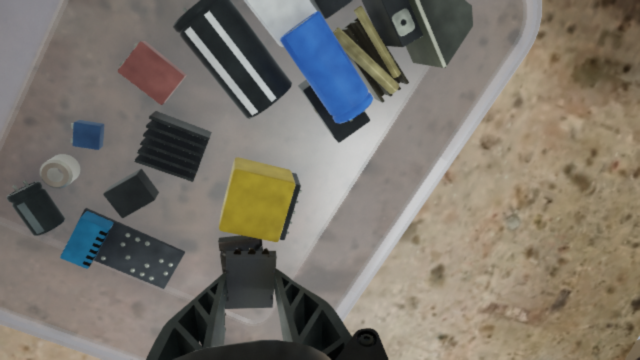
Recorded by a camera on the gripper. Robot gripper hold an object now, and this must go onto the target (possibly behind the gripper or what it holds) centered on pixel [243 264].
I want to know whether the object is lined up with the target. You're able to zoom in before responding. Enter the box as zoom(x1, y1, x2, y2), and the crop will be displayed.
zoom(180, 190, 320, 330)
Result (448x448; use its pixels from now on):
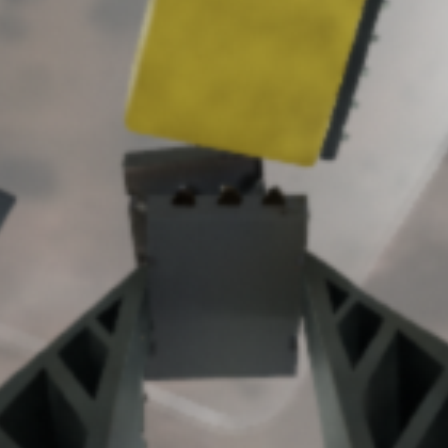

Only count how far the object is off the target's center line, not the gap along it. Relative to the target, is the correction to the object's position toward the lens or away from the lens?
Away from the lens

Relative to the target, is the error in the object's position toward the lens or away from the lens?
Toward the lens

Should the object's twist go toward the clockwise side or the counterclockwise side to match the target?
counterclockwise

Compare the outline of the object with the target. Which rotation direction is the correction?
Counterclockwise

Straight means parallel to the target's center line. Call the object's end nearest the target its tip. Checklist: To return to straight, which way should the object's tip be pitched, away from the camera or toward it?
The tip should be pitched 7° away from the camera.

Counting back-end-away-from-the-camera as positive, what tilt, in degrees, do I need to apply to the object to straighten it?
-7 degrees

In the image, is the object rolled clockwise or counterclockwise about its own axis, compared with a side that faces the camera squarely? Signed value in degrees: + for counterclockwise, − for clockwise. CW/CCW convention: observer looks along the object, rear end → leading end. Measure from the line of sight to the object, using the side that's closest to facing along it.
-4

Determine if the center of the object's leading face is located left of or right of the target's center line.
right

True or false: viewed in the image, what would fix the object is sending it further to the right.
False

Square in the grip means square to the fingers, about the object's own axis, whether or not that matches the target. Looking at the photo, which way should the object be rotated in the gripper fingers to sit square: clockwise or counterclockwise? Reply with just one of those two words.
counterclockwise
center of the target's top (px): [201, 238]
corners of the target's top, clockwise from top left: [121, 166], [262, 150], [277, 306], [142, 324]
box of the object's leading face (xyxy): [144, 193, 306, 356]
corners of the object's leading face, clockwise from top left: [148, 194], [306, 193], [294, 352], [144, 356]
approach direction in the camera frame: [-0.16, -0.31, 0.94]
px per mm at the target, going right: 7.0
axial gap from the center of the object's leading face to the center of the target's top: 23 mm
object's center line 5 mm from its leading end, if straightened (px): [224, 297]
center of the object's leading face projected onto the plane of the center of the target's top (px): [223, 195]
